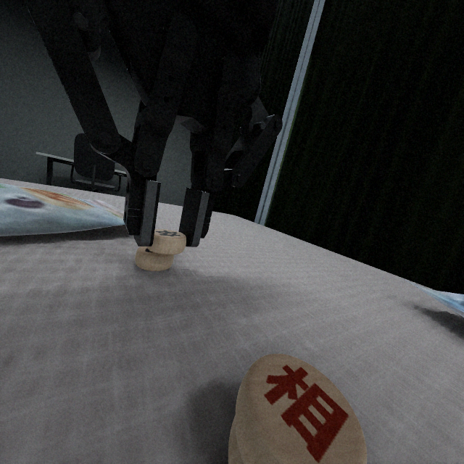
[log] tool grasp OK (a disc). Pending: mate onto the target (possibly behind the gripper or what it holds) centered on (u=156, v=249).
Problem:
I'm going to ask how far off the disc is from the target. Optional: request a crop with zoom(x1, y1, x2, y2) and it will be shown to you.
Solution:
zoom(100, 180, 210, 290)
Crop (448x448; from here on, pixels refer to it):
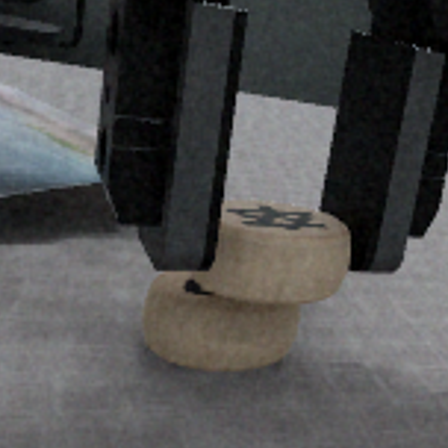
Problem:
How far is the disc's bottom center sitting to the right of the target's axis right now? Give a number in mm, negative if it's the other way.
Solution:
6
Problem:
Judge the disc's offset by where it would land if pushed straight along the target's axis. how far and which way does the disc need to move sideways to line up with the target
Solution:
6 mm left
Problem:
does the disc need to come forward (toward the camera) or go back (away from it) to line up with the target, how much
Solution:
back, 7 mm
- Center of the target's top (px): [228, 284]
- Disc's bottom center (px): [266, 281]
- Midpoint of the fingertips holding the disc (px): [276, 212]
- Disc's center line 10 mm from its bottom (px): [275, 221]
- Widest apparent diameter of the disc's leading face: 154 px
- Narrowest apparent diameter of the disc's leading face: 48 px
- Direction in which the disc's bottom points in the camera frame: [-0.21, 0.96, 0.18]
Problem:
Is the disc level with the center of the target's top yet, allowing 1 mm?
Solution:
No
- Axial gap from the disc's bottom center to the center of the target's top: 4 mm
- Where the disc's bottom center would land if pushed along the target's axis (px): [262, 303]
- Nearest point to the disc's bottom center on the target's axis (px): [232, 262]
